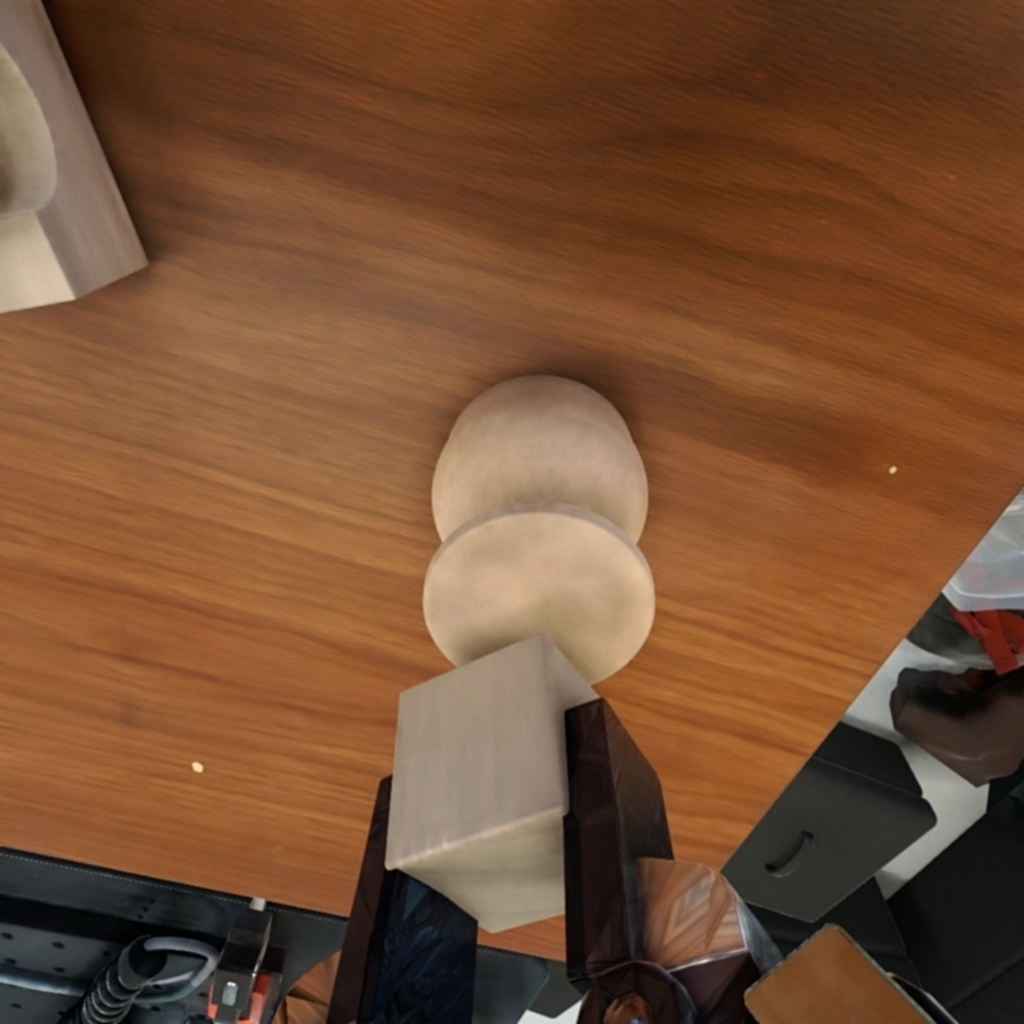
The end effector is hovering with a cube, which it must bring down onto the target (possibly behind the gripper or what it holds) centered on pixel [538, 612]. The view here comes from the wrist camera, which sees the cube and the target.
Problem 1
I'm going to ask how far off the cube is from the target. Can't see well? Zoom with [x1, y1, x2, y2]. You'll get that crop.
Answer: [270, 490, 800, 1020]
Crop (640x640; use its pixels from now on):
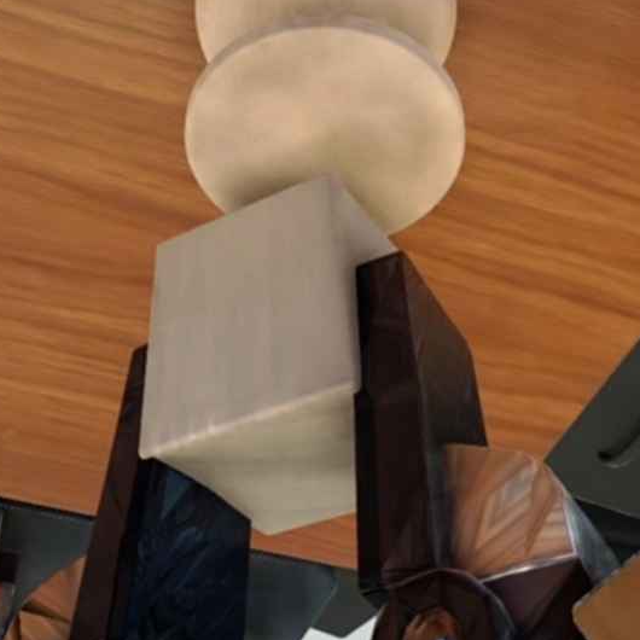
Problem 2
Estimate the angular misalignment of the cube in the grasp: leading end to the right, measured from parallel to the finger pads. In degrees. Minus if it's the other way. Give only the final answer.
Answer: 0.7
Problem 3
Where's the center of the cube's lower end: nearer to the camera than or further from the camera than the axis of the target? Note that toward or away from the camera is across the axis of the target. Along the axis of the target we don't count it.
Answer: Further
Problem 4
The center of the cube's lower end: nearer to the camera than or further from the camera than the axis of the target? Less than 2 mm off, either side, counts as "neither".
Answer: Further
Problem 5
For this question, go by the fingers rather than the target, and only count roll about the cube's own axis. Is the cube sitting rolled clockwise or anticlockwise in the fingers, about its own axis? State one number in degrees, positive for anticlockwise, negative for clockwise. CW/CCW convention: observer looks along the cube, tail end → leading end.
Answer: 0.5
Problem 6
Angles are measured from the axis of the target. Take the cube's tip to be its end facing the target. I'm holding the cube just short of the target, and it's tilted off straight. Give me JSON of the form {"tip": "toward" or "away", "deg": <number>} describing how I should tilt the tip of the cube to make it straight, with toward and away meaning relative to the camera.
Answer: {"tip": "away", "deg": 8.1}
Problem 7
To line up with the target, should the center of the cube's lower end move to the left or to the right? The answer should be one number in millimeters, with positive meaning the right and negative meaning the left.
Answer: 4.0
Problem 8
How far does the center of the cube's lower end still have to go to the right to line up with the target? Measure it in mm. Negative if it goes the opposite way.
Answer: 4.0
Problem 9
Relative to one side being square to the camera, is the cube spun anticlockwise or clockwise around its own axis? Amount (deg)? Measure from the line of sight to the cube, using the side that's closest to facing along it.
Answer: Anticlockwise, 28.9 degrees
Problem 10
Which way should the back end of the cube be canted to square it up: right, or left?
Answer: It should be canted left.
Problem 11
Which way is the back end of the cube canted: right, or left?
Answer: It's canted right.
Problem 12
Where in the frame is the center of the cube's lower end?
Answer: [292, 259]
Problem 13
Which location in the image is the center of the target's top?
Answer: [323, 147]
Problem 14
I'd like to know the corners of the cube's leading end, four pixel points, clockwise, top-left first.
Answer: [153, 241], [330, 167], [423, 276], [261, 334]
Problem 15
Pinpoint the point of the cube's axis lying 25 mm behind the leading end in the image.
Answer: [299, 432]
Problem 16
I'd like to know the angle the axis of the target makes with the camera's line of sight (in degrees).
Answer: 39.1 degrees
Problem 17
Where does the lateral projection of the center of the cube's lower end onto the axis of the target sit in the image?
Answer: [323, 189]
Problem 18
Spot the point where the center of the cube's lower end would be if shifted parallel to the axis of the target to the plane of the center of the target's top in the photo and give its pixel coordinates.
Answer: [294, 216]
